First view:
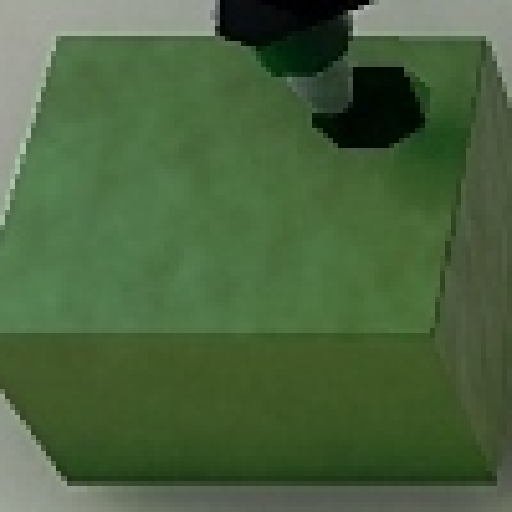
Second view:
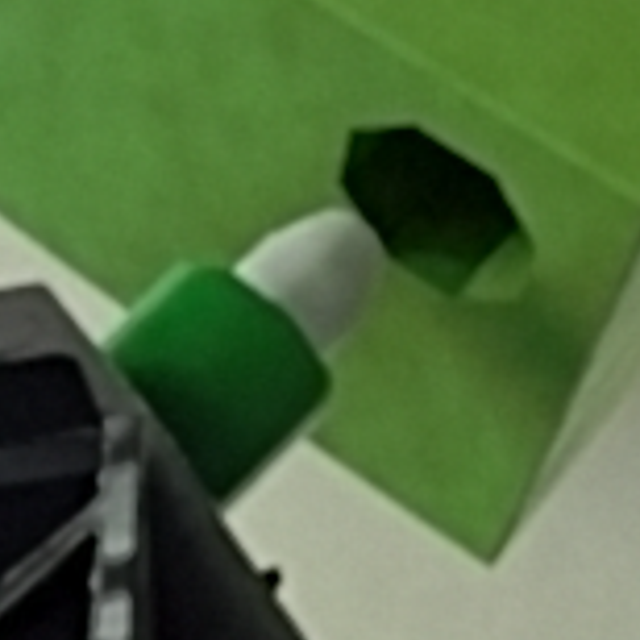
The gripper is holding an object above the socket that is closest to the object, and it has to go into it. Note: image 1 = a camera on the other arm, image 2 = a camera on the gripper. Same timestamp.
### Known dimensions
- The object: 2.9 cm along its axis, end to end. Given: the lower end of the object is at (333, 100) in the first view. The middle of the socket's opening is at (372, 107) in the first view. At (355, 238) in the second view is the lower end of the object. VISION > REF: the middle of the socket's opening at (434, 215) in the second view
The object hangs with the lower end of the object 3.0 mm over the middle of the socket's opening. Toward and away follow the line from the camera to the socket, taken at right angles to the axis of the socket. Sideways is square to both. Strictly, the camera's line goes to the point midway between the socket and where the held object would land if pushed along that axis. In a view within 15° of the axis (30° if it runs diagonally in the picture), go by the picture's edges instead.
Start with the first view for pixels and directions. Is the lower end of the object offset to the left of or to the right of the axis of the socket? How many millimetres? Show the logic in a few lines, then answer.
Leading end at (333, 100), socket at (372, 107)
Gap along the axis ≈ 3.0 mm
Pushed straight in, it lands at (341, 120)
Its miss has a component of 33.1 px to the left
Scale that way ≈ 8.77 px/mm
Offset = 33.1 / 8.77 = 3.8 mm
=> 3.8 mm left
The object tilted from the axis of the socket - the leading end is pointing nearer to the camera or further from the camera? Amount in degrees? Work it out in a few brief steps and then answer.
Leading end at (333, 100)
10 mm back along its center line: (300, 33)
If it were straight, that would be at (303, 32)
The difference has a component of 0.5 px nearer to the camera
At about 6.41 px/mm, that's 0.5 / 6.41 = 0.1 mm
Its tail end leans asin(0.1 / 10) = 1° that way, so its leading end points further from the camera
=> 1° further
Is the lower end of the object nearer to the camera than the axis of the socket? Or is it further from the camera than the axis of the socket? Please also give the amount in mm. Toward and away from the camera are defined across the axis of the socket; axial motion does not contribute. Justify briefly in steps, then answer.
The first view: leading end at (333, 100), socket at (372, 107)
The second view: leading end at (355, 238), socket at (434, 215)
Let g be the gap along the axis, d the offset away from the first view's camera, and s the offset to the right in the first view
s ≈ -3.8 mm
In the first view it looks 1.8 mm out along the axis: 0.75 g + 0.66 d + 0.01 s = 1.8
In the second view it looks 4.0 mm out along the axis: 0.84 g - 0.42 d - 0.34 s = 4.0
Solving: g = 2.9 mm, d = -0.6 mm
=> 0.6 mm nearer
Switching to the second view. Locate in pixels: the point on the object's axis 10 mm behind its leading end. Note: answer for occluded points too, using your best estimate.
(243, 350)
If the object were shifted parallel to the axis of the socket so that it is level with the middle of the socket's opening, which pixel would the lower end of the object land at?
(385, 207)
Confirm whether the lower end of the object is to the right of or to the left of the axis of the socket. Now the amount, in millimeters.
2.5 mm left
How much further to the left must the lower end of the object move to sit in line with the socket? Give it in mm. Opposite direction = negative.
-2.5
